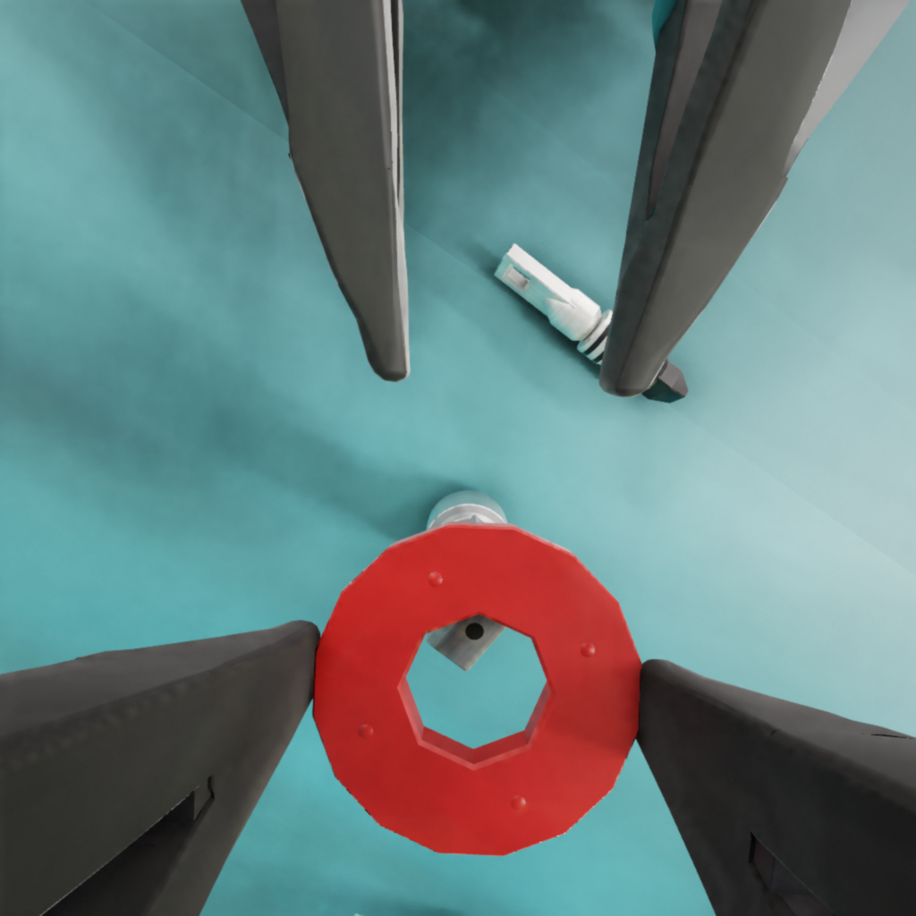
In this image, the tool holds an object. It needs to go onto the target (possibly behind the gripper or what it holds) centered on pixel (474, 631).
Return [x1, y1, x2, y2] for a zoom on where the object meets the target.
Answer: [190, 416, 690, 916]
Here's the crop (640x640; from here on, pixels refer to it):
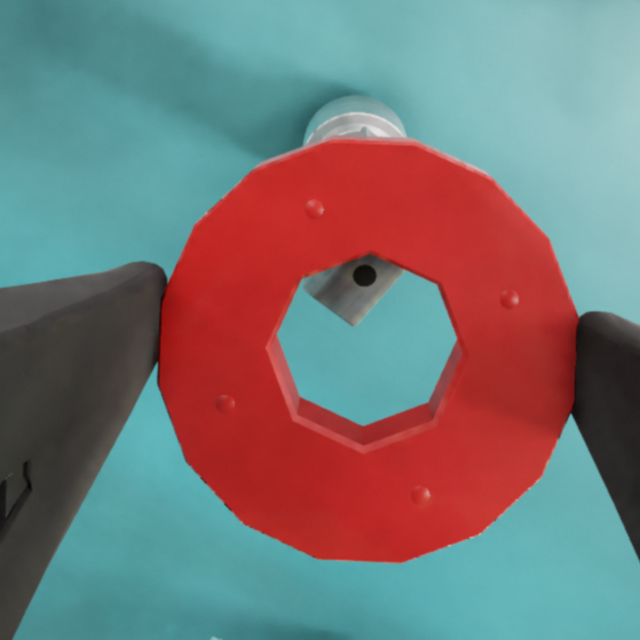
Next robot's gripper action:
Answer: Tilt the object's tail end 11° away from the viewer, pivoting on its leading end. Then slide it straight on.
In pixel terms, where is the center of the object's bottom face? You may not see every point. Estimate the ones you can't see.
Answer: [366, 332]
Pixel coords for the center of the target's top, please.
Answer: [364, 275]
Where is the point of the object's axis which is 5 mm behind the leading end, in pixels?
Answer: [367, 352]
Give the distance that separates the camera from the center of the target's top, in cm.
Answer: 8.8 cm
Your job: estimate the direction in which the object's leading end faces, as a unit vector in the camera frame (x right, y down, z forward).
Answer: [0.01, 0.01, 1.00]
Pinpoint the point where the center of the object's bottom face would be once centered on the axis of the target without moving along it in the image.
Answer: [368, 330]
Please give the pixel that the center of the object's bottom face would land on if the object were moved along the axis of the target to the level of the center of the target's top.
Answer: [362, 277]
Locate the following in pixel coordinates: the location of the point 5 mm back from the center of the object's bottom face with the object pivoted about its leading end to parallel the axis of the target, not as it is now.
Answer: [368, 361]
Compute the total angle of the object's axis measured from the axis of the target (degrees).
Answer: 11°
